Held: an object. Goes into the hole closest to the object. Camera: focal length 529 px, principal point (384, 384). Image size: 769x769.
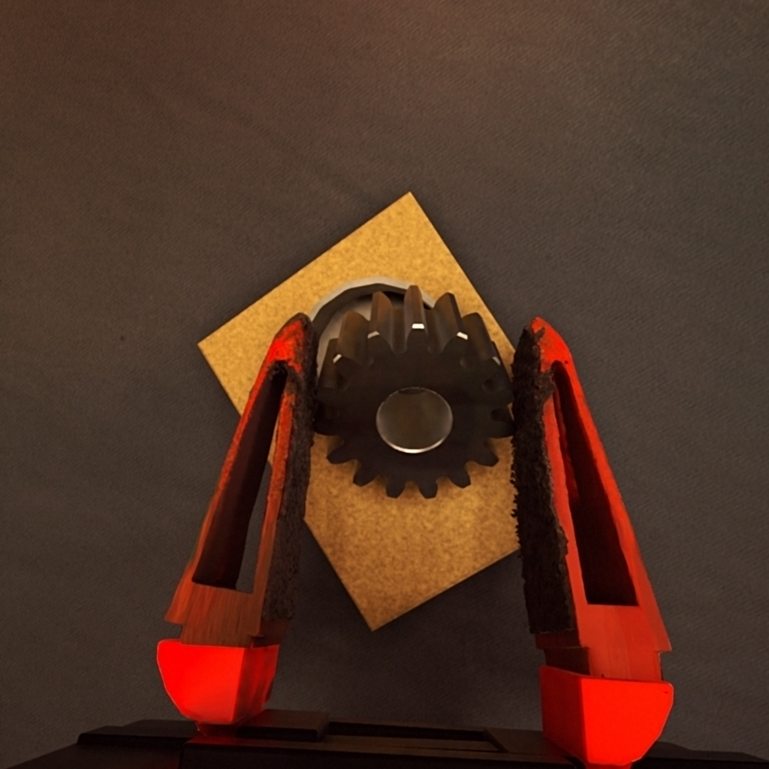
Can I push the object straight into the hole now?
No. Swing the object's tail end 8° to the left and 27° toward the top of the picture, pivoting on its leading end. Shift the object 11.7 mm to the left and 1.6 mm toward the top of the picture. Then slide it straight in.
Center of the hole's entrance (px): (374, 362)
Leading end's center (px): (410, 367)
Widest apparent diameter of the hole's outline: 156 px
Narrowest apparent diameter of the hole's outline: 152 px
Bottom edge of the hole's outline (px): (374, 440)
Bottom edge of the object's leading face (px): (409, 438)
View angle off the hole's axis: 11°
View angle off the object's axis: 26°
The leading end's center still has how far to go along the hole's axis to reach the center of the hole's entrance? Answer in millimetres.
Unclear when looking along the axis: probably 10 to 25 mm. A side view would help.
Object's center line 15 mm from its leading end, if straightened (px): (402, 366)
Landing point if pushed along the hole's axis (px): (417, 367)
